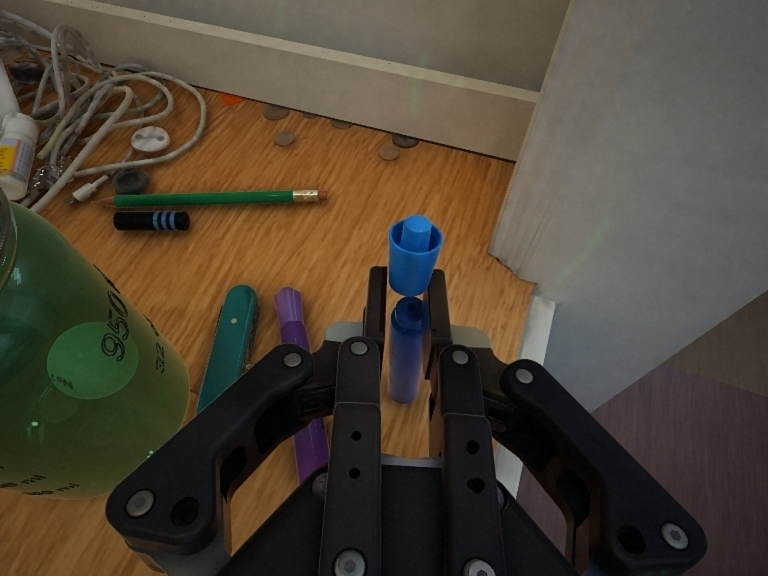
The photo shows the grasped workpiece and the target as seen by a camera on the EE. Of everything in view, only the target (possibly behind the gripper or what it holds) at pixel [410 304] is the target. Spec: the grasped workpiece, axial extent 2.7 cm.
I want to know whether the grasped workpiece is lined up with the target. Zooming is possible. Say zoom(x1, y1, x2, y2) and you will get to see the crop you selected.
zoom(330, 200, 470, 340)
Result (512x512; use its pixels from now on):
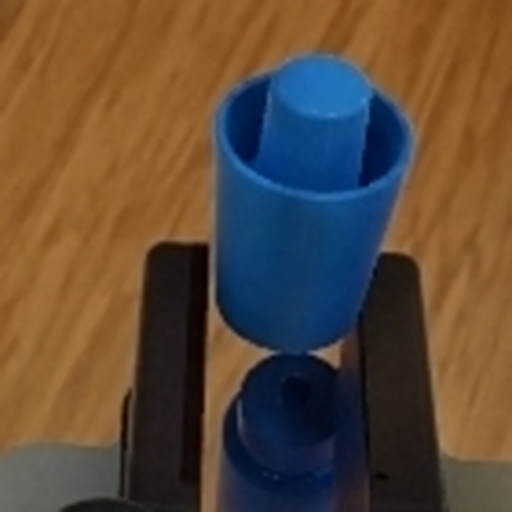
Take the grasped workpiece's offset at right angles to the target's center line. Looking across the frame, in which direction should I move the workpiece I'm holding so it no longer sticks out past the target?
To the right.
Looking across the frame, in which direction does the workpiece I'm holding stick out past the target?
To the left.
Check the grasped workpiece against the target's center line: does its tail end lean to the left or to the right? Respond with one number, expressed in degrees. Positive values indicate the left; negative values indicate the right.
-3
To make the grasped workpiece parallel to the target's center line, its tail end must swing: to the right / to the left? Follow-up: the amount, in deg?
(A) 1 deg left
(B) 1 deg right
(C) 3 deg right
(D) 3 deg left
D
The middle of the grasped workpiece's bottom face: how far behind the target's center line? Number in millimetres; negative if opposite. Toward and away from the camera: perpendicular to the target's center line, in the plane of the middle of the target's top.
-2
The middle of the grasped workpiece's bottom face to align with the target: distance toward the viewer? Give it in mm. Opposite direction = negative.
-2
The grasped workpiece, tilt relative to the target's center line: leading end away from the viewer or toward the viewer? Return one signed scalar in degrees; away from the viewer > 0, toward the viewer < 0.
-11
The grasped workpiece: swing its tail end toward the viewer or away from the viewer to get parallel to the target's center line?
toward
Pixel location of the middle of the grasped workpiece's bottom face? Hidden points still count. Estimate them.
[287, 300]
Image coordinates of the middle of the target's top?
[295, 383]
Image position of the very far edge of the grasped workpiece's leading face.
[291, 249]
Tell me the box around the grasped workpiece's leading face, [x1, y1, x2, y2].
[213, 248, 360, 355]
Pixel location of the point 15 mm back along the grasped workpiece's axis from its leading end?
[304, 189]
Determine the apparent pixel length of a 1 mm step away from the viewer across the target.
8.0
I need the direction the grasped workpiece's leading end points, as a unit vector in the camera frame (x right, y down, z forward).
[-0.07, 0.67, 0.73]
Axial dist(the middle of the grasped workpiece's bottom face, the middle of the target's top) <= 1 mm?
no
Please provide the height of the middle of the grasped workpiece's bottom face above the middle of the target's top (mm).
19
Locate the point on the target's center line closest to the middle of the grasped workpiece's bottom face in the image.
[304, 288]
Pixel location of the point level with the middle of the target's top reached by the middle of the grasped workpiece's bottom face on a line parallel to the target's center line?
[279, 395]
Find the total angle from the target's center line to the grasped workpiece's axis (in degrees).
12
